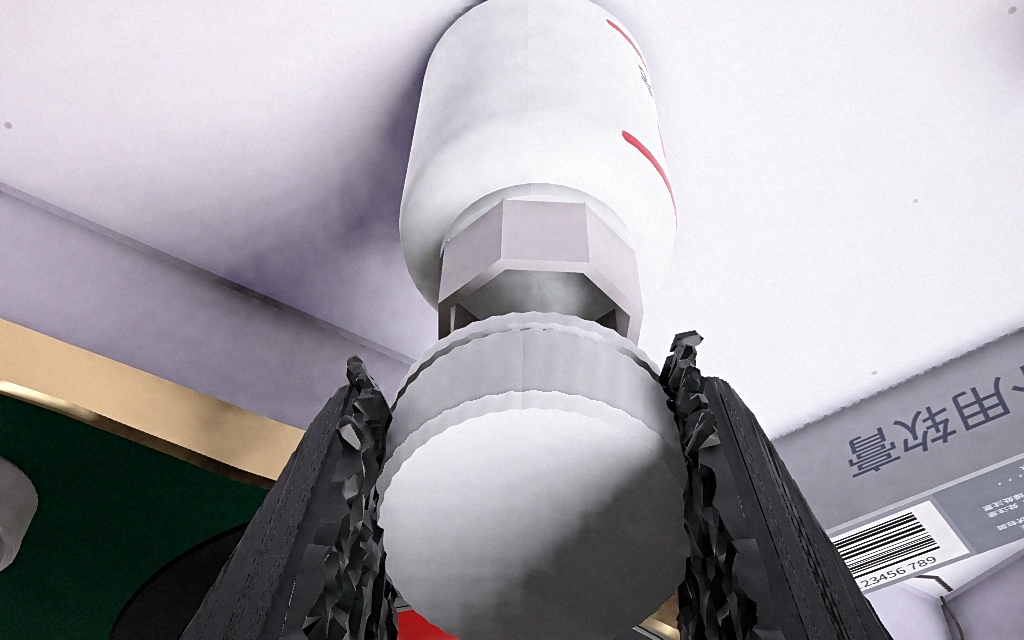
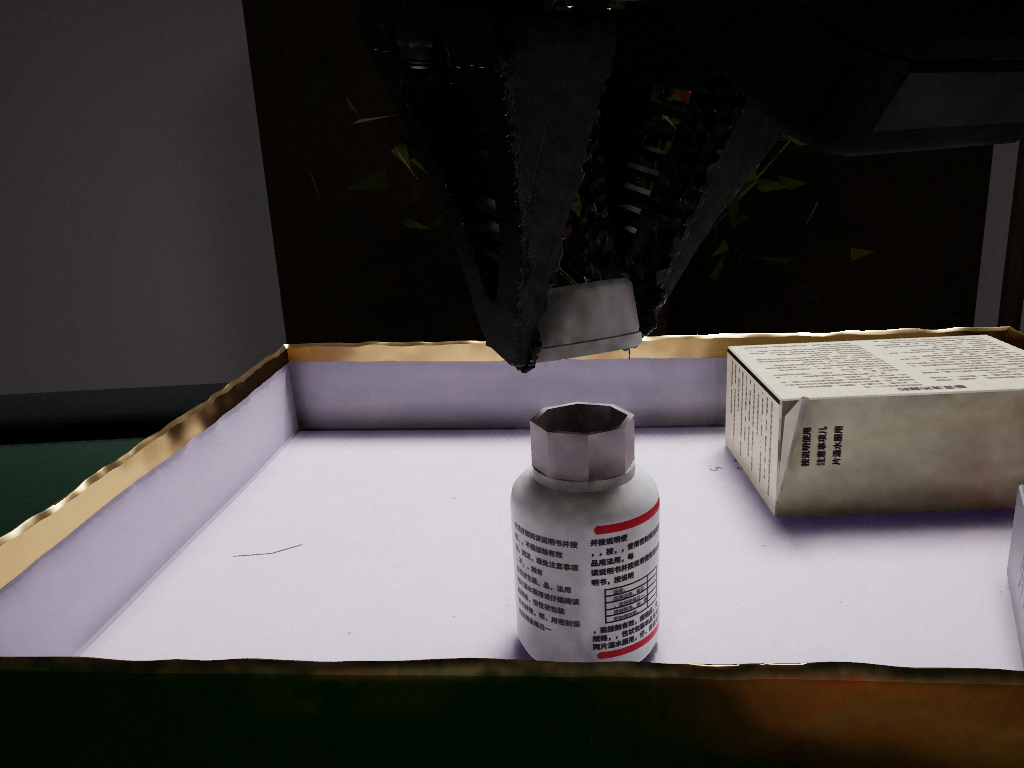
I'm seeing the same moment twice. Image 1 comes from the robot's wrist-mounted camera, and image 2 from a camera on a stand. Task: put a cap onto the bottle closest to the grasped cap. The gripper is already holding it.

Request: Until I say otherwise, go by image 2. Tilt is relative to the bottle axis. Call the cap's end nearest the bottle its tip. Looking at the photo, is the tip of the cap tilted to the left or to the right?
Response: To the right.

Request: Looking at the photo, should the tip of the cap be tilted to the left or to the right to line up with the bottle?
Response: To the left.

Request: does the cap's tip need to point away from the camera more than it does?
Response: yes

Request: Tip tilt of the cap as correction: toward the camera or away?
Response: As correction, the tip should be tilted 11.8° away from the camera.

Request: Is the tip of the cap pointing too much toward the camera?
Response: Yes
